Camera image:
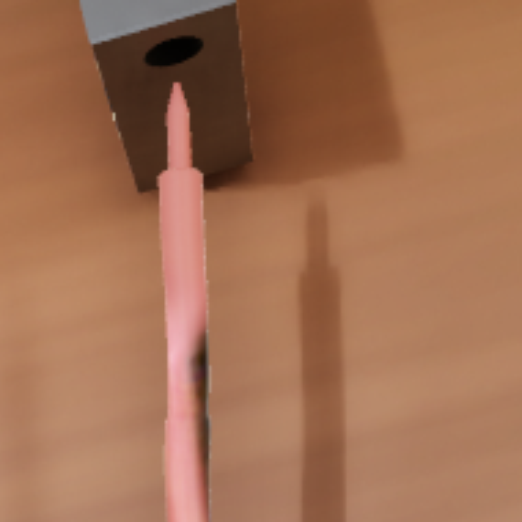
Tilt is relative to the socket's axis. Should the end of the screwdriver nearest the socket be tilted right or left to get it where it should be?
left
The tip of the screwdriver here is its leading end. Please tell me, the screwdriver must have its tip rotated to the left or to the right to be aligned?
To the left.
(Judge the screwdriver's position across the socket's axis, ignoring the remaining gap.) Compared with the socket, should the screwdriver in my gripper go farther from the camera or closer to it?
It should go closer to the camera.
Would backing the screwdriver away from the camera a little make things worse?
Yes
